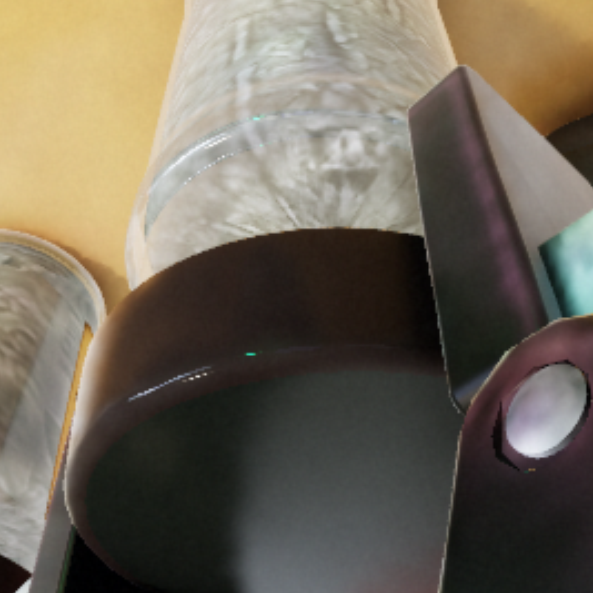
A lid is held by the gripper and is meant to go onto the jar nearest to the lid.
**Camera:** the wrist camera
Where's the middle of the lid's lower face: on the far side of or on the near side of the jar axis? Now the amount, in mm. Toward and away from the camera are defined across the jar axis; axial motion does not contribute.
near side, 2.1 mm
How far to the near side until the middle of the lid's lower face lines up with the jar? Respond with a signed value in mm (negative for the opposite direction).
-2.1
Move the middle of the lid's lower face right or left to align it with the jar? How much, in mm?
right, 0.4 mm
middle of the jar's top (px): (323, 284)
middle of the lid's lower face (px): (326, 408)
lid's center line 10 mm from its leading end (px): (333, 498)
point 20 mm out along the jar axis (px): (331, 430)
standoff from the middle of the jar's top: 18.9 mm
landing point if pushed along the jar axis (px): (319, 270)
